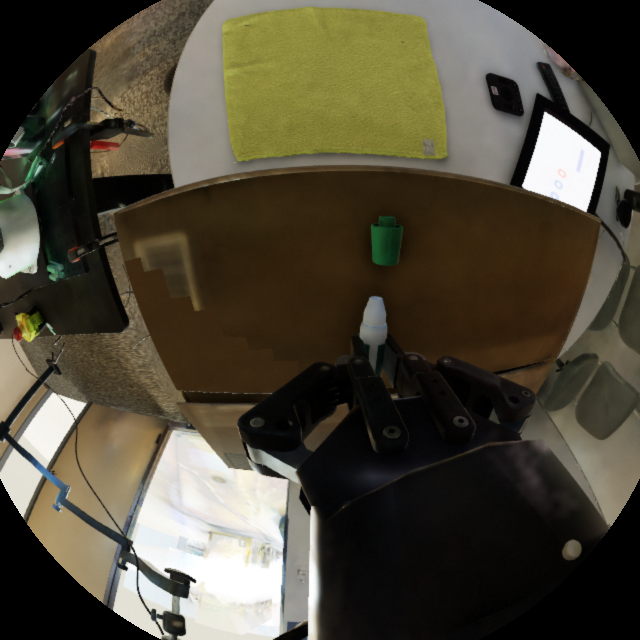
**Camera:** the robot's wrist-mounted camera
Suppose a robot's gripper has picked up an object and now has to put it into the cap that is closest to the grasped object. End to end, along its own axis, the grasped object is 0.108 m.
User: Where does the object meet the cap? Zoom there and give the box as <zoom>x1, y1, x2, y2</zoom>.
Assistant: <zoom>290, 230, 430, 370</zoom>
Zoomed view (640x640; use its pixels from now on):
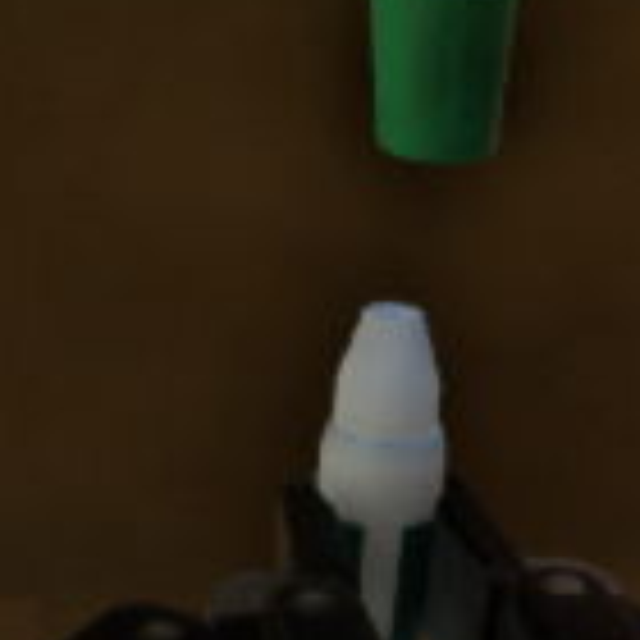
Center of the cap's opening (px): (435, 145)
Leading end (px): (393, 311)

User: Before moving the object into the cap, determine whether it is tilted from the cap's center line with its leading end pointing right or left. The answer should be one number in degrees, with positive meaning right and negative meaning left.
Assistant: 0
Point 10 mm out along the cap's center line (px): (431, 213)

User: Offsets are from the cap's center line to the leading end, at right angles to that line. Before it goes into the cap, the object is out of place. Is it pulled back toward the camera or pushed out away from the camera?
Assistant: Pulled back

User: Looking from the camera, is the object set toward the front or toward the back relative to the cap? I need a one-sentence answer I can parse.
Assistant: It is set toward the front.

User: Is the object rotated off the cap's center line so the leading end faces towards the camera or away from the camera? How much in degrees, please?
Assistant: Away, 9°
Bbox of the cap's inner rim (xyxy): [382, 130, 488, 161]
